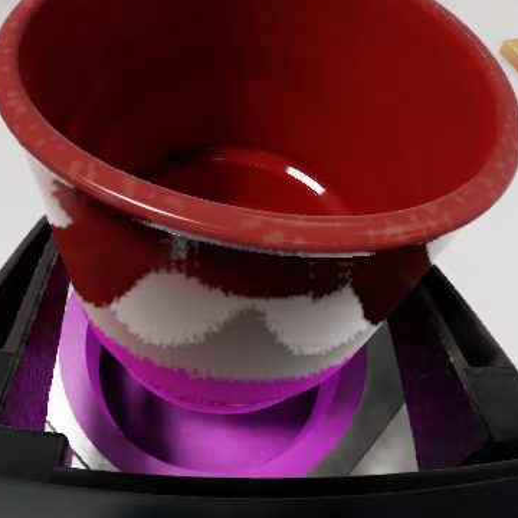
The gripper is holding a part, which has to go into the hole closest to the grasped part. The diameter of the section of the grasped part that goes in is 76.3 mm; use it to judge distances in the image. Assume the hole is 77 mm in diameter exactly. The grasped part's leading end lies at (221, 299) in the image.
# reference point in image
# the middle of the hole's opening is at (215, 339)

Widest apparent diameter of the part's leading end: 233 px
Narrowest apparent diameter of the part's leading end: 206 px
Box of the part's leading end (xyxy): [103, 207, 335, 414]
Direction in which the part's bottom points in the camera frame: [0.01, 0.51, 0.86]
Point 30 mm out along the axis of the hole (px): (223, 299)
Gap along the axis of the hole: 6 mm
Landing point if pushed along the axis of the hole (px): (220, 306)
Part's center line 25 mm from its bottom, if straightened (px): (228, 258)
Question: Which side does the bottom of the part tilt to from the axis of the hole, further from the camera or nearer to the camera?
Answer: Nearer
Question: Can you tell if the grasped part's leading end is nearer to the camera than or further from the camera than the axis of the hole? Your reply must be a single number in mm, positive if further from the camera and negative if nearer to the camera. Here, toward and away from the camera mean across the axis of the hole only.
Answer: 10
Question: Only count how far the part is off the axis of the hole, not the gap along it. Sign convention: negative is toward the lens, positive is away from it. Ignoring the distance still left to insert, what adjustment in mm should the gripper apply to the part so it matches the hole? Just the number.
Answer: -10
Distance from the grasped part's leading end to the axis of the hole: 10 mm
